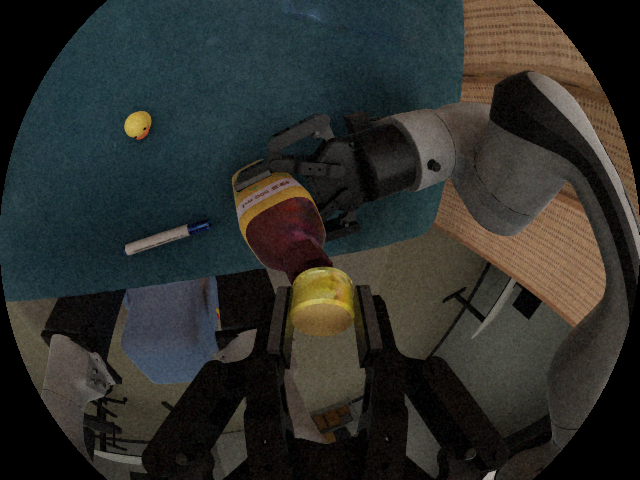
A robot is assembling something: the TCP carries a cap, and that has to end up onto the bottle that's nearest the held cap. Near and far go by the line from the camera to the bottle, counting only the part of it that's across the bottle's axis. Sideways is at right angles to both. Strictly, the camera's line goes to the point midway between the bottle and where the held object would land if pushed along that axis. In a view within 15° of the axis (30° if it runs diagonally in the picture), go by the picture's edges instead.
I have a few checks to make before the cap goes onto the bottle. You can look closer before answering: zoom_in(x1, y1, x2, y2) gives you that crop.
zoom_in(290, 210, 410, 330)
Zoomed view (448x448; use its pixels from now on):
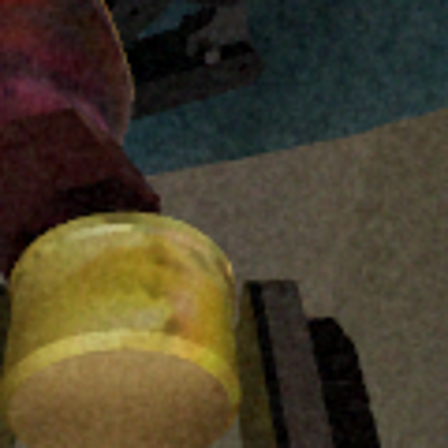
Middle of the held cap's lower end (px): (122, 294)
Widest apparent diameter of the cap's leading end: 224 px
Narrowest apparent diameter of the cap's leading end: 155 px
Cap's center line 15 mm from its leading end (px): (123, 372)
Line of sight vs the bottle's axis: 45°
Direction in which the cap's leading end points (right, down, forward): [0.00, -0.54, 0.84]
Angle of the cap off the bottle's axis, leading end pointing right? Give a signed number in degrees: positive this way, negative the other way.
22
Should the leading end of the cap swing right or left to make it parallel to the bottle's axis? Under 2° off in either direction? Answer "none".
Left
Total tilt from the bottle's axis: 24°
